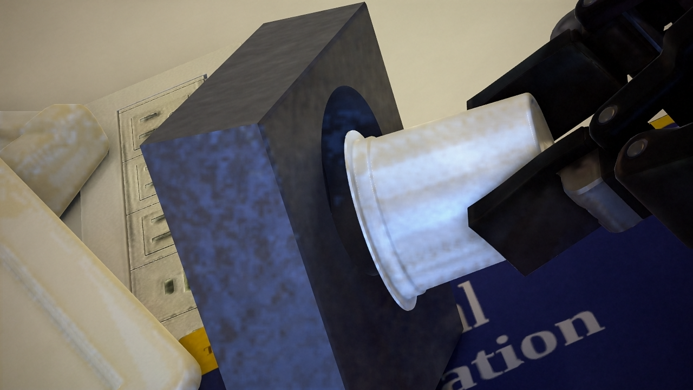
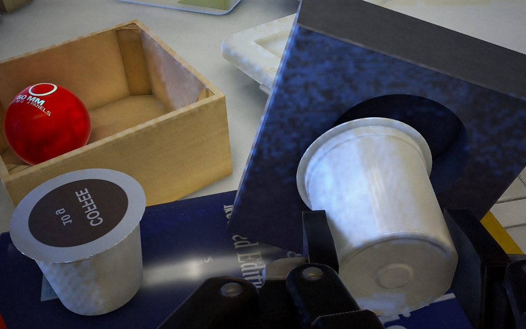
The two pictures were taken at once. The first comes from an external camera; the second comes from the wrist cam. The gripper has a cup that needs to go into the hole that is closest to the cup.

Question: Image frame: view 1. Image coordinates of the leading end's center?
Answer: (379, 220)
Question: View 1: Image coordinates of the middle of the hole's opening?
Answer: (360, 180)
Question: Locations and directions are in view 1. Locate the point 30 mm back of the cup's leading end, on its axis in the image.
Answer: (490, 184)
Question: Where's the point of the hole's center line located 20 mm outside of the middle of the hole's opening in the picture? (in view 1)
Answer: (432, 167)
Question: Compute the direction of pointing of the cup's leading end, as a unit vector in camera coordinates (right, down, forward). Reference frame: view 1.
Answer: [-0.92, 0.31, 0.23]
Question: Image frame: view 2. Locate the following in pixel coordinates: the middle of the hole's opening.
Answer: (395, 153)
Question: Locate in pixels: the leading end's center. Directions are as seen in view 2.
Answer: (363, 173)
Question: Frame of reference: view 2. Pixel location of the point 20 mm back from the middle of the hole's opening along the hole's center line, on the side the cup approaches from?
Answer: (396, 193)
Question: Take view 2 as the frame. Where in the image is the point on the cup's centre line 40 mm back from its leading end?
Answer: (388, 260)
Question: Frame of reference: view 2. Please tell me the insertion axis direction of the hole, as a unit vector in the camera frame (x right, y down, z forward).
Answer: [0.16, -0.65, 0.74]
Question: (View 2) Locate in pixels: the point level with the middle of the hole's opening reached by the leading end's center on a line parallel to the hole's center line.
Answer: (363, 164)
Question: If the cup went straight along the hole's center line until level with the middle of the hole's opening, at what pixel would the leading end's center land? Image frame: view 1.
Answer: (361, 223)
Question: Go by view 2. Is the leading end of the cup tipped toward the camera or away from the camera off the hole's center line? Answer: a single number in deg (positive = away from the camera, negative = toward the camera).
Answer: 0.4
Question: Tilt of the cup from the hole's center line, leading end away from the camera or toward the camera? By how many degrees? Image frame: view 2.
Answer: Away, 0.4°
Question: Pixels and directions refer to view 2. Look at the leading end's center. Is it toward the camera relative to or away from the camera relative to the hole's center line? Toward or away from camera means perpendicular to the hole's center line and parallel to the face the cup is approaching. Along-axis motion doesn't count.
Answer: Away
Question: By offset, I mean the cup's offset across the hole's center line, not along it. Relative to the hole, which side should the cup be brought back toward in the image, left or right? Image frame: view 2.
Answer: Right
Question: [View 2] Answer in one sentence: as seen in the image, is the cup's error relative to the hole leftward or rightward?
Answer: Its error is leftward.
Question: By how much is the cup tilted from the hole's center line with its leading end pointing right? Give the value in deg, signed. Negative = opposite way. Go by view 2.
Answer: -11.9
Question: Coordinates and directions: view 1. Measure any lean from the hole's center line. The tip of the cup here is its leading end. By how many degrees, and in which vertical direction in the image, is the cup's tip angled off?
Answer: 8.5° down
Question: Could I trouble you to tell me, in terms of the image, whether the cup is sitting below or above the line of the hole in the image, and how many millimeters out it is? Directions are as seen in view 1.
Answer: Below, 11.0 mm
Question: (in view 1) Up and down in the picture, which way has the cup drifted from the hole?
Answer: Down
